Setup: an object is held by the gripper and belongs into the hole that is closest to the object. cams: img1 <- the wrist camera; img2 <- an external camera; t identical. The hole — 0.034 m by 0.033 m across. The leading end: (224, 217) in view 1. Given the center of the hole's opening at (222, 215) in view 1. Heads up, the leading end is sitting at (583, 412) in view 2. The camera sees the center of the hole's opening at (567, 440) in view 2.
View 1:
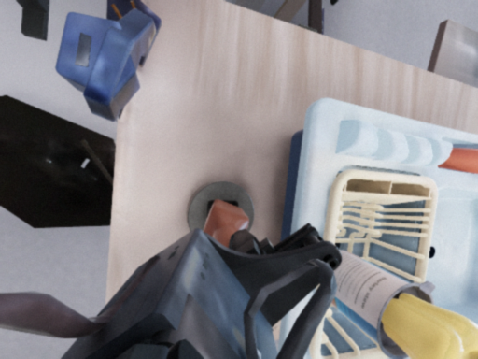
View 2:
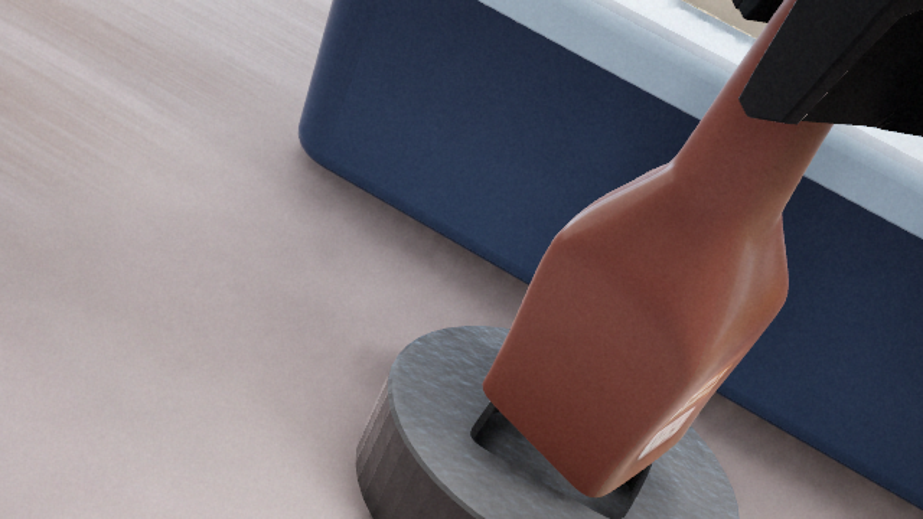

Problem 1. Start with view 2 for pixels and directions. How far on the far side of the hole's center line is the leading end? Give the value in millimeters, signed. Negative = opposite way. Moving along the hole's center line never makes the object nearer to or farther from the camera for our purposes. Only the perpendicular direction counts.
-0.1
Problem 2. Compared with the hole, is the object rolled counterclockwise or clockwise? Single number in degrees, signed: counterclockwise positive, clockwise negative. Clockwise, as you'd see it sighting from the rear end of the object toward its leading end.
-18
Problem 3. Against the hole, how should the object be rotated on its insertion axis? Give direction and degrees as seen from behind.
Anticlockwise 18°
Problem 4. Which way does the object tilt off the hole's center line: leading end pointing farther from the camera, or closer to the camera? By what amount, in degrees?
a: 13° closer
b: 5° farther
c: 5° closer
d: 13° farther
d
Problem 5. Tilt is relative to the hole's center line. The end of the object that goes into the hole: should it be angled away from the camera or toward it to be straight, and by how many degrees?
Toward the camera, 13°
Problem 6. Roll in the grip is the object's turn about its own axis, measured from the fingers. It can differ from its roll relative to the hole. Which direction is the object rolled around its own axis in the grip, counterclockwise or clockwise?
Counterclockwise
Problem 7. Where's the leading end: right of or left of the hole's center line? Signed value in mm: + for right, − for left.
0.1
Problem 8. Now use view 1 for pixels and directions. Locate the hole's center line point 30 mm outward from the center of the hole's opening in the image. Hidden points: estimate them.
(230, 222)
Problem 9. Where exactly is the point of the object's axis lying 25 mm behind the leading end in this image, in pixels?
(224, 224)
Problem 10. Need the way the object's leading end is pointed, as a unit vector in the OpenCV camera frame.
[-0.08, -0.11, 0.99]
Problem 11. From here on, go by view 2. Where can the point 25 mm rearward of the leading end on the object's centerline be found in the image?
(639, 325)
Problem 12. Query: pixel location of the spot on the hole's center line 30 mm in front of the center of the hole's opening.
(634, 316)
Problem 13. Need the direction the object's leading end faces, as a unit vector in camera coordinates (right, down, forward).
[-0.34, 0.68, 0.65]
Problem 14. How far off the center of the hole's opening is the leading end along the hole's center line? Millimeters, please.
7.4 mm
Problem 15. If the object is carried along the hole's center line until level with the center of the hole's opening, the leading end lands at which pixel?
(567, 441)
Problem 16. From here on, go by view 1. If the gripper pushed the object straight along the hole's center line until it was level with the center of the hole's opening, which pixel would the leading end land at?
(222, 215)
